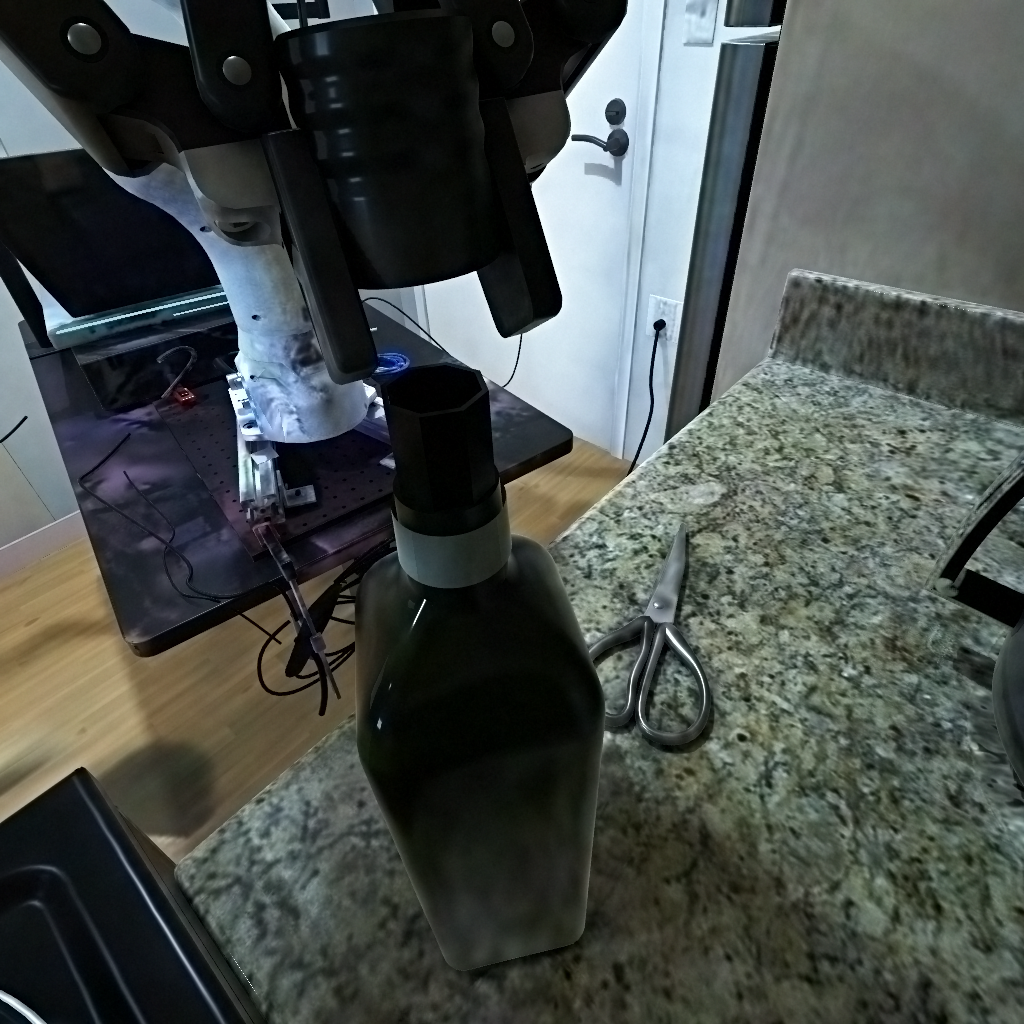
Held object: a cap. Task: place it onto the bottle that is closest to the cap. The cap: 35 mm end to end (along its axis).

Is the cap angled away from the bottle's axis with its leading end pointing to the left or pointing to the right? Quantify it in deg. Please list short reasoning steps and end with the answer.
Leading end at (418, 264)
30 mm back along its center line: (378, 67)
If it were straight, that would be at (391, 66)
The difference has a component of 12.5 px to the left
At about 6.42 px/mm, that's 12.5 / 6.42 = 1.9 mm
Its rear end leans asin(1.9 / 30) = 4° that way, so its leading end points to the right
Answer: right, 4°
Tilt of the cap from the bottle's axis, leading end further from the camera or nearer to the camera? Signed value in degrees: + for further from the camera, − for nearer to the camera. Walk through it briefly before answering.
If it were straight, the cap would be seen about 72° from end-on
It's seen about 78° from end-on
Its rear end leans 78 - 72 = 6° further from the camera, so its leading end points nearer to the camera
Answer: -6
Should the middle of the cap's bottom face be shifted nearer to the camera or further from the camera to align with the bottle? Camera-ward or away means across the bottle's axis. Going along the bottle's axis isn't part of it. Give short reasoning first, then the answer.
Leading end at (418, 264), bottle at (433, 387)
Gap along the axis ≈ 30.2 mm
Pushed straight on, it lands at (437, 405)
Its miss has a component of 17.5 px nearer to the camera
Scale that way ≈ 2.22 px/mm
Offset = 17.5 / 2.22 = 7.9 mm
Answer: further
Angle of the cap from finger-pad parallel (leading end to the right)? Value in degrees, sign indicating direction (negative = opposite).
0
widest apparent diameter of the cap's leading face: 166 px
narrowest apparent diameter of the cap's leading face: 39 px
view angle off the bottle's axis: 62°
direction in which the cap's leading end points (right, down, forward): [0.12, 0.81, 0.58]
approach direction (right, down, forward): [0.04, 0.76, 0.65]
